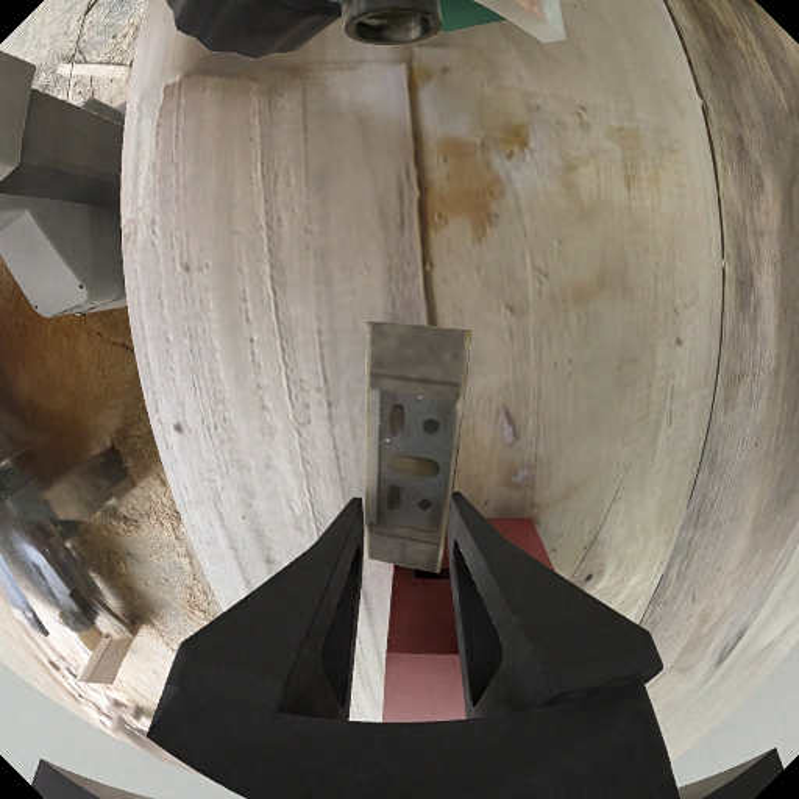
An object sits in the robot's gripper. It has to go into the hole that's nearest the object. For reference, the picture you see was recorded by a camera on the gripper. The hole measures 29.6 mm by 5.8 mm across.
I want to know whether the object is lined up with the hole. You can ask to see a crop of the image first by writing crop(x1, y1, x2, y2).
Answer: crop(190, 260, 590, 660)
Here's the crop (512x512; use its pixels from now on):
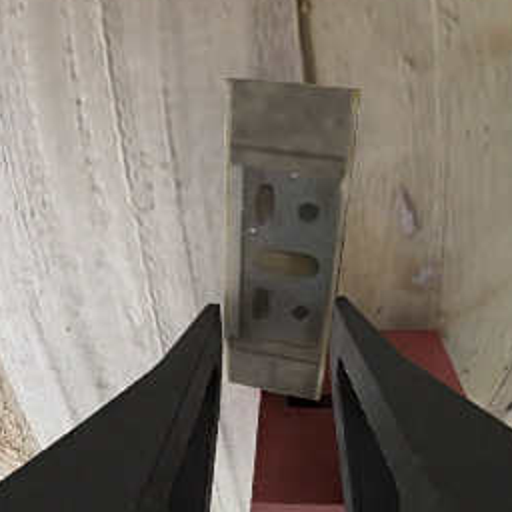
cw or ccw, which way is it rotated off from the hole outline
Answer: cw
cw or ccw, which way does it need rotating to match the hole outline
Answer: ccw
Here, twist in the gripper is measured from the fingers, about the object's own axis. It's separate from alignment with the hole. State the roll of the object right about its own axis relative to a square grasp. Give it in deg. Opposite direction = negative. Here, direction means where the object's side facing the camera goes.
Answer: -14.2
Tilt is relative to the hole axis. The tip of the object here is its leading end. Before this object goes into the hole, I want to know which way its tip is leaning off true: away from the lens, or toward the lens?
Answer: Away from the lens
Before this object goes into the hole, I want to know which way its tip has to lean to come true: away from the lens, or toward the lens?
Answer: Toward the lens
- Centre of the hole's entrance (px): (341, 401)
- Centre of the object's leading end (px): (272, 388)
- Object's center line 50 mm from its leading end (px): (283, 228)
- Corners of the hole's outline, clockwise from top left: (287, 392), (391, 394), (395, 408), (287, 407)
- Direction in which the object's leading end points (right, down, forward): [-0.05, 0.93, 0.36]
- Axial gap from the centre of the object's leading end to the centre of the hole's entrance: 1.4 mm
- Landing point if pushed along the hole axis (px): (272, 391)
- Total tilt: 3.6°
